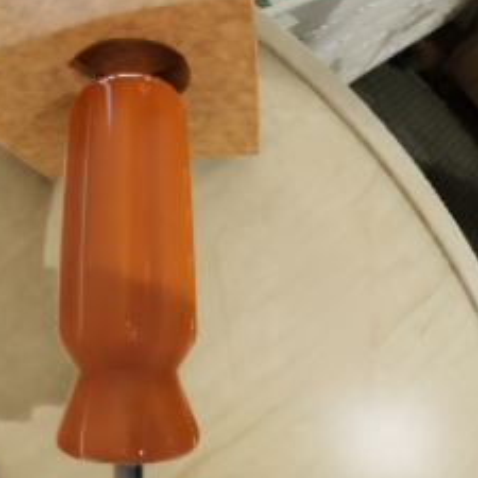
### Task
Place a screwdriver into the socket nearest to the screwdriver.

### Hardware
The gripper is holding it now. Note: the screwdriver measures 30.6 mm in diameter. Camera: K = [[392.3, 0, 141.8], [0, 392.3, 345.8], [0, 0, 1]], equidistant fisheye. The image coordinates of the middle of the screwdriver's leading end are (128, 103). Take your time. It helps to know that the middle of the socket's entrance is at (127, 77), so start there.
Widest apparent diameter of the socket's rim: 126 px
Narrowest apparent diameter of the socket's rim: 72 px
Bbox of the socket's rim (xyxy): [64, 37, 190, 109]
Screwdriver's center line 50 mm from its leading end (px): (127, 278)
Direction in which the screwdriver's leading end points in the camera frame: [-0.01, -0.99, 0.11]
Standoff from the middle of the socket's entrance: 4.2 mm
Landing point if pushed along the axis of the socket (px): (128, 91)
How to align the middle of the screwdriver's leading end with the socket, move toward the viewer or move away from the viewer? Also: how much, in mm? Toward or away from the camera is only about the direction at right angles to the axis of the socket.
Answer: Toward, 6.3 mm
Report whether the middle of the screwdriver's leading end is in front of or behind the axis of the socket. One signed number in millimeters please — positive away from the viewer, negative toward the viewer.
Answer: 6.3
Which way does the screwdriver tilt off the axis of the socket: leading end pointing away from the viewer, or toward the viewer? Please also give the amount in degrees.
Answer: Away, 8°
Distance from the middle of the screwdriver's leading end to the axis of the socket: 6.3 mm
